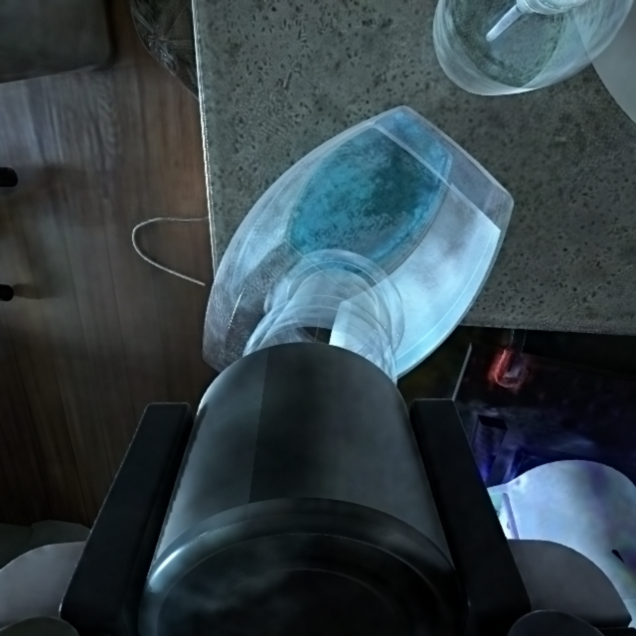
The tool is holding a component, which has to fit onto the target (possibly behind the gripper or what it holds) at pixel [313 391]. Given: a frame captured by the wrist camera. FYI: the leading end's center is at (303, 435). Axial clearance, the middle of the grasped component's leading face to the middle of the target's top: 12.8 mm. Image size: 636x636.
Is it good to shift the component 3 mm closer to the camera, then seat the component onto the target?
No. Swing the component's back end 9° left, pivoting on its leading end. Then make that move, and push it straight on.
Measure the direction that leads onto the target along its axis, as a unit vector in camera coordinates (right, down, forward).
[0.13, -0.38, 0.92]
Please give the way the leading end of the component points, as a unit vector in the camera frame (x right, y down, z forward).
[-0.02, -0.38, 0.92]
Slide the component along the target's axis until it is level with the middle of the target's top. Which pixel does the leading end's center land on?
(312, 401)
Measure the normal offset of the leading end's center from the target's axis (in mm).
3 mm
